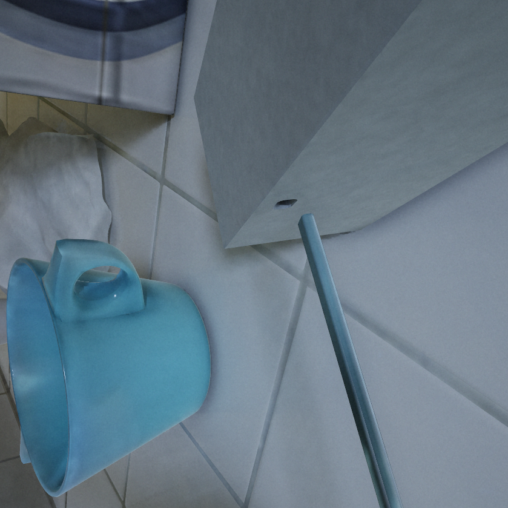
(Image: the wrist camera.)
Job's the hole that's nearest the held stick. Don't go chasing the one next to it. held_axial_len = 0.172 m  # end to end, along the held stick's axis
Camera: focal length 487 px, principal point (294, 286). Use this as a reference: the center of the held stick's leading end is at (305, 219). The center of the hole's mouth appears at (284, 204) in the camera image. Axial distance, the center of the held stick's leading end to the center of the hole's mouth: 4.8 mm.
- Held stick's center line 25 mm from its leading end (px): (341, 338)
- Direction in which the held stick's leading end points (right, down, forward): [-0.24, -0.89, 0.38]
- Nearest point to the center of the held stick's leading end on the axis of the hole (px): (289, 227)
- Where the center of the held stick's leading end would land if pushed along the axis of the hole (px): (300, 196)
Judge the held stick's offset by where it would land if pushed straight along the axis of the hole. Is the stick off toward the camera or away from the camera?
toward the camera
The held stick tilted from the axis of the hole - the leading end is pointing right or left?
Left
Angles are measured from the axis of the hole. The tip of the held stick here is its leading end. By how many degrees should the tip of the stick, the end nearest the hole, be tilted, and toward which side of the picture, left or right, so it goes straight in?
3.6° to the right
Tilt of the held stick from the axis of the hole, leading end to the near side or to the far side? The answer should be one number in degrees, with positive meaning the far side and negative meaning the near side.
16.8
